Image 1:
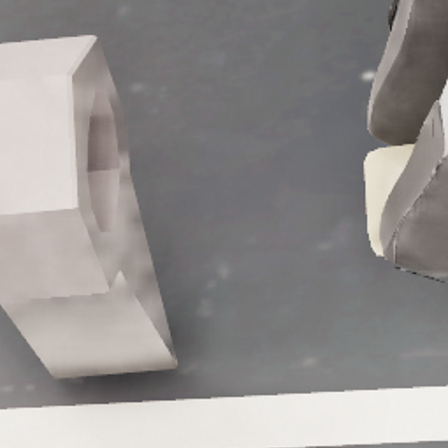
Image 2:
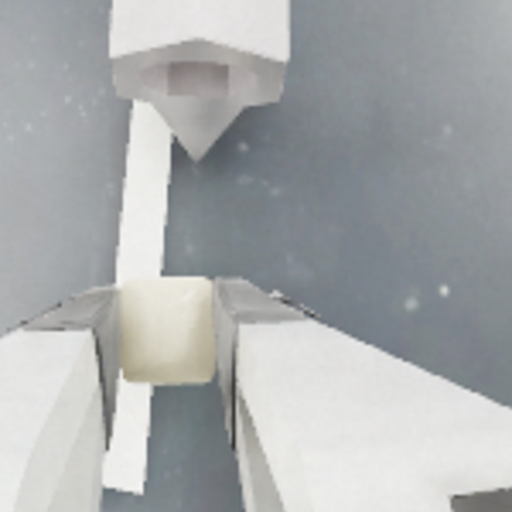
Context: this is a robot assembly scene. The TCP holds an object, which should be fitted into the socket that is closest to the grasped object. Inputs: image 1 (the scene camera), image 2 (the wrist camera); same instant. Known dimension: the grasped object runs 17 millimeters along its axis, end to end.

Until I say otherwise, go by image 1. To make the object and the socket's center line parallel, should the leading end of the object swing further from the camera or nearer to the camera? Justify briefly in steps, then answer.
If it were straight, the object would be seen about 82° from end-on
It's seen about 85° from end-on
Its tail end leans 85 - 82 = 3° further from the camera, so its leading end points nearer to the camera
=> Further

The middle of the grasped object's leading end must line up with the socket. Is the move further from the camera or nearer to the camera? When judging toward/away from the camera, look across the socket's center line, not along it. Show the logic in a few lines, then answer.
Image 1: leading end at (368, 204), socket at (103, 162)
Image 2: leading end at (166, 279), socket at (198, 80)
Let g be the gap along the axis, d the offset away from image 1's camera, and s the offset downward in image 1
s ≈ 8.3 mm
In image 1 it looks 32.4 mm out along the axis: 0.97 g + 0.23 d = 32.4
In image 2 it looks -4.2 mm across the axis (right is positive): 0.66 d - 0.75 s = -4.2
Solving: g = 32.7 mm, d = 3.1 mm
=> Nearer

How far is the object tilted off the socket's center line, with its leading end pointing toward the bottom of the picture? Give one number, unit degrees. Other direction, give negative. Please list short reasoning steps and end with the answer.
Leading end at (368, 204)
10 mm back along its center line: (446, 194)
If it were straight, that would be at (446, 198)
The difference has a component of 3.5 px toward the top of the picture
At about 7.92 px/mm, that's 3.5 / 7.92 = 0.4 mm
Its tail end leans asin(0.4 / 10) = 2° that way, so its leading end points toward the bottom of the picture
=> 2
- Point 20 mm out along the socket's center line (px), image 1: (259, 148)
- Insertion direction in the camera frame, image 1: [-0.99, 0.09, 0.08]
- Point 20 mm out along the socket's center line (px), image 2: (194, 193)
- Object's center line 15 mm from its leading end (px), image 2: (168, 369)
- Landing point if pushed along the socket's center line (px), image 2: (173, 97)
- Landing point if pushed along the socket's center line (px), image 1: (115, 227)

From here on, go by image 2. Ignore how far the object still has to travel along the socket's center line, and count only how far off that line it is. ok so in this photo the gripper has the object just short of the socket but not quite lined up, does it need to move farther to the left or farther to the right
farther to the right

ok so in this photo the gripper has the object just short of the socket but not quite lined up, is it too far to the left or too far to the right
too far to the left
